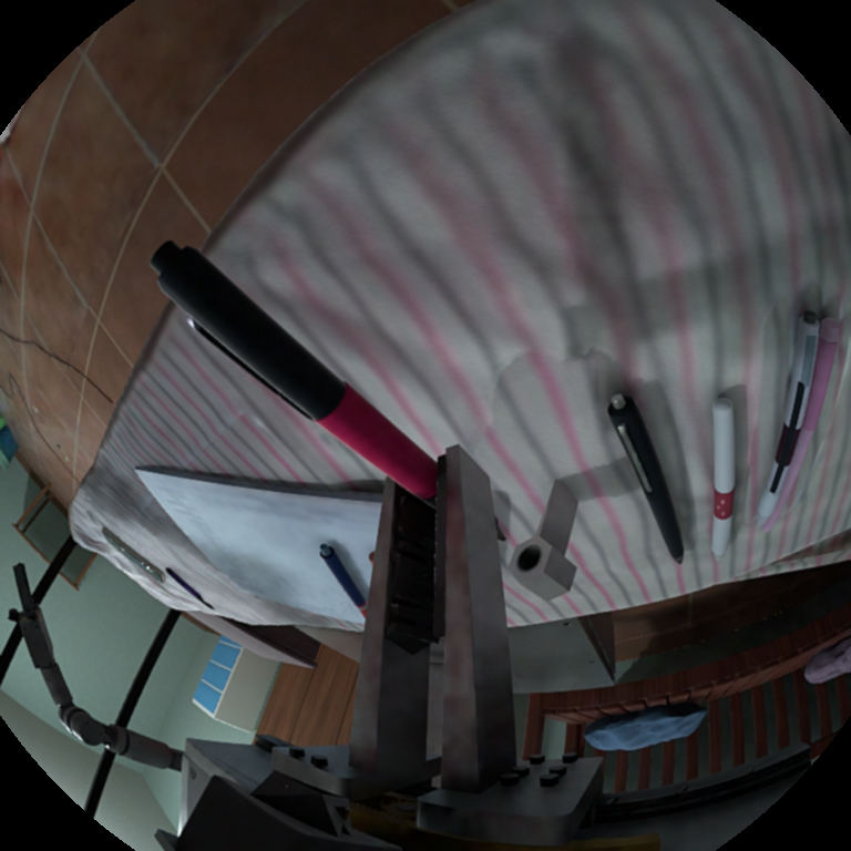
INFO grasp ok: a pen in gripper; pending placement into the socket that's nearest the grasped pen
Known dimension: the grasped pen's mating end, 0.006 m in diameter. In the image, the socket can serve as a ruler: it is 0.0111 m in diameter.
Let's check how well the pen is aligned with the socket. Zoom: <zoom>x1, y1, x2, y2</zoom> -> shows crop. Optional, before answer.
<zoom>450, 500, 570, 620</zoom>
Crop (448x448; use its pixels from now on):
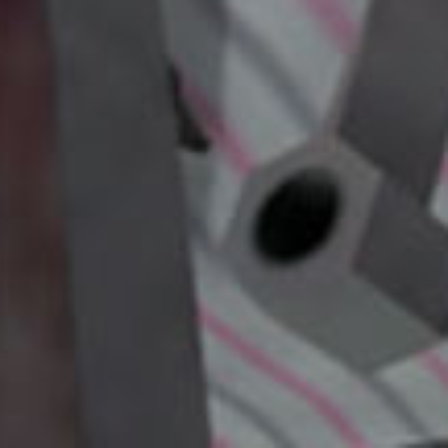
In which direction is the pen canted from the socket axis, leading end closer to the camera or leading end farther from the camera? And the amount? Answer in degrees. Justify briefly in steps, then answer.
If it were straight, the pen would be seen about 50° from end-on
It's seen about 29° from end-on
Its rear end leans 50 - 29 = 21° closer to the camera, so its leading end points farther from the camera
Answer: 21° farther
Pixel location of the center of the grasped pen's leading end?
(202, 145)
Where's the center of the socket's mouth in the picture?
(296, 217)
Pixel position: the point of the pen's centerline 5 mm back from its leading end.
(183, 131)
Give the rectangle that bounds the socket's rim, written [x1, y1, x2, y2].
[255, 174, 338, 262]
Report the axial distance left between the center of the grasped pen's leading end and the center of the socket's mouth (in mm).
17.6
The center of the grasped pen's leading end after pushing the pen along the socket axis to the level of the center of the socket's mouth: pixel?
(296, 215)
